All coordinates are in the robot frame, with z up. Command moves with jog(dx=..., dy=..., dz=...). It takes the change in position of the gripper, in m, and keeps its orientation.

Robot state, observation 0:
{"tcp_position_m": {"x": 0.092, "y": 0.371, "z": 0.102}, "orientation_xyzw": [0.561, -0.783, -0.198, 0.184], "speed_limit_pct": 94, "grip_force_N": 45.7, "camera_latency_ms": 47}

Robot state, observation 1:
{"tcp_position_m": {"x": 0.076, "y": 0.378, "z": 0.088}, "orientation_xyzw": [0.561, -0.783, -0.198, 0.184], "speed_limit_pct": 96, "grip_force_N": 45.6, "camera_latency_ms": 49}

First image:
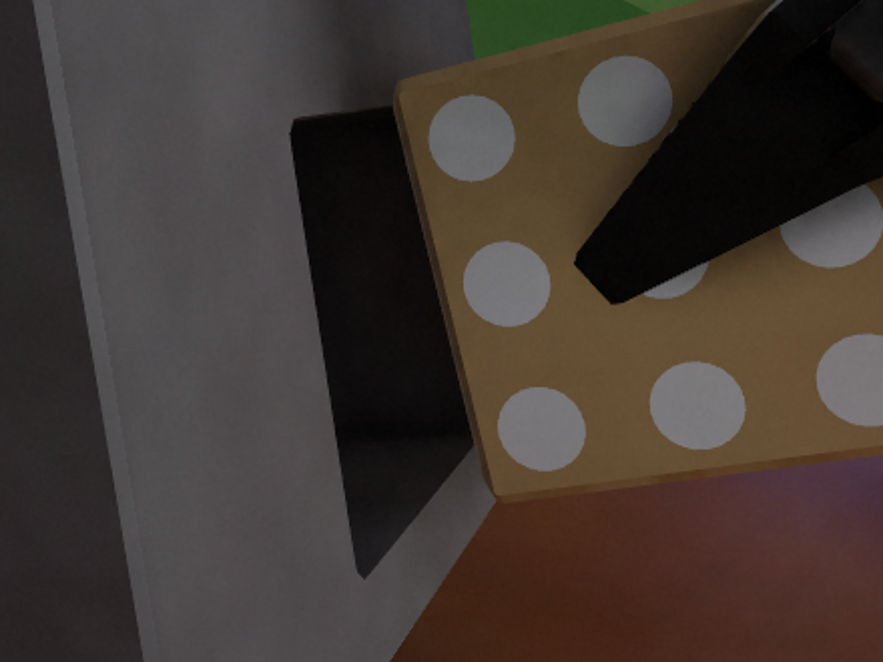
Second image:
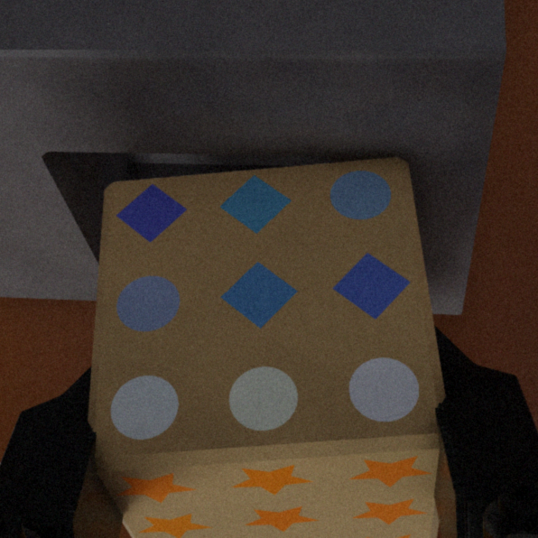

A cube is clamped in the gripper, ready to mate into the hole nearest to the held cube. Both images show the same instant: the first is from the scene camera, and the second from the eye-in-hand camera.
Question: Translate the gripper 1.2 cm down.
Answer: jog(dx=0.000, dy=0.000, dz=-0.012)
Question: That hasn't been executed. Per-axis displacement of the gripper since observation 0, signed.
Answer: {"x": -0.016, "y": 0.007, "z": -0.014}
